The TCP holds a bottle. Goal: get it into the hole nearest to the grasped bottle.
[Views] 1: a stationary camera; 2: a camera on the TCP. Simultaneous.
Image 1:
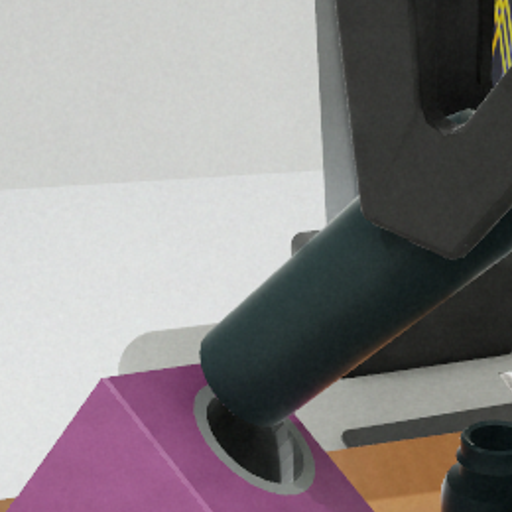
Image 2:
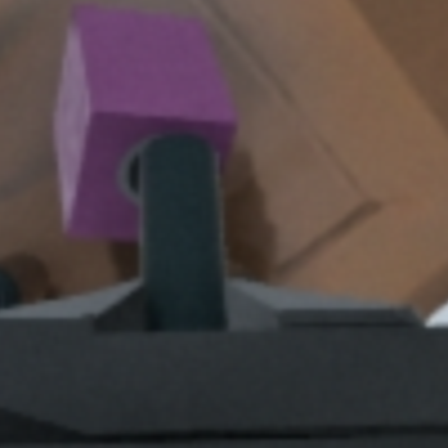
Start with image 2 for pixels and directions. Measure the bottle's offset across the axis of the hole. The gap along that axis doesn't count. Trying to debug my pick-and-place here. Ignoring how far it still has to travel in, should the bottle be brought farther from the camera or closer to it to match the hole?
Farther
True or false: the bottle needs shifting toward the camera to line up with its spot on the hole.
False
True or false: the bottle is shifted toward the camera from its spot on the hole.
True
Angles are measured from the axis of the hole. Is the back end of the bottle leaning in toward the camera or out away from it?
away
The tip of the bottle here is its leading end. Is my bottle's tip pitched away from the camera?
No.
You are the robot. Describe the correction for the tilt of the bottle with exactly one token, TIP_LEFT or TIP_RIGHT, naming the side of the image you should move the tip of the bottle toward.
TIP_LEFT
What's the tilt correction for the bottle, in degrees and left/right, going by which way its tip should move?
9° left
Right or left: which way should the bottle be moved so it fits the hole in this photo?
left
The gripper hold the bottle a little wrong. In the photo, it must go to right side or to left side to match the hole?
Left side
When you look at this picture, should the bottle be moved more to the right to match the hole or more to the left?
left
